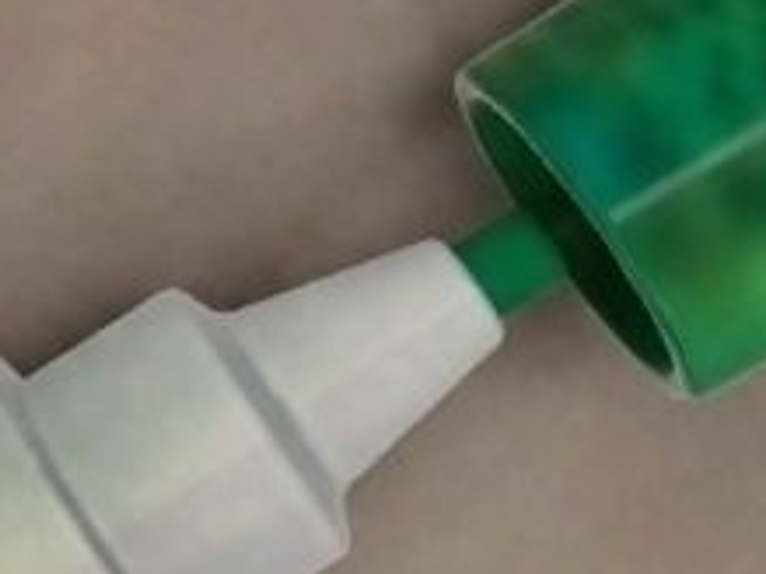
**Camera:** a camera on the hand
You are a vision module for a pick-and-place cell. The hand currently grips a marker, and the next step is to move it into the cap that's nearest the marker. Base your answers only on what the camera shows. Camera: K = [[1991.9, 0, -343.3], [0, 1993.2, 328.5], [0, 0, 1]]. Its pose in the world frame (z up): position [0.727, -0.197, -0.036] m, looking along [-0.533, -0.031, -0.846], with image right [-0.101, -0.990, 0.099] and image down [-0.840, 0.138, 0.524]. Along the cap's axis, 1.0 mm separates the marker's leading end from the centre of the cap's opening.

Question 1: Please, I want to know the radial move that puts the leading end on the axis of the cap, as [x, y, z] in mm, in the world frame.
[-1.5, -0.8, -1.5]

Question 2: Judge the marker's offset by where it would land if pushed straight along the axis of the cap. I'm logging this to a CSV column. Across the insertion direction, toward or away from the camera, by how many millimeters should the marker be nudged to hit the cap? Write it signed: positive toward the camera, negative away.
-2.2

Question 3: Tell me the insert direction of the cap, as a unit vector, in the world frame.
[0.50, -0.86, 0.00]

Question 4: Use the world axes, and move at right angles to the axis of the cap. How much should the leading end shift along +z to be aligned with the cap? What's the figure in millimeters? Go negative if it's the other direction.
-1.5
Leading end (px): (547, 238)
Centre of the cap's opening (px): (566, 236)
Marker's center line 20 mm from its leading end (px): (136, 492)
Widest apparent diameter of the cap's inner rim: 337 px
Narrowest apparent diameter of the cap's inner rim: 49 px
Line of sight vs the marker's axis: 82°
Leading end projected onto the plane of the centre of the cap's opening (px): (568, 226)
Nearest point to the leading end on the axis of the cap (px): (546, 249)
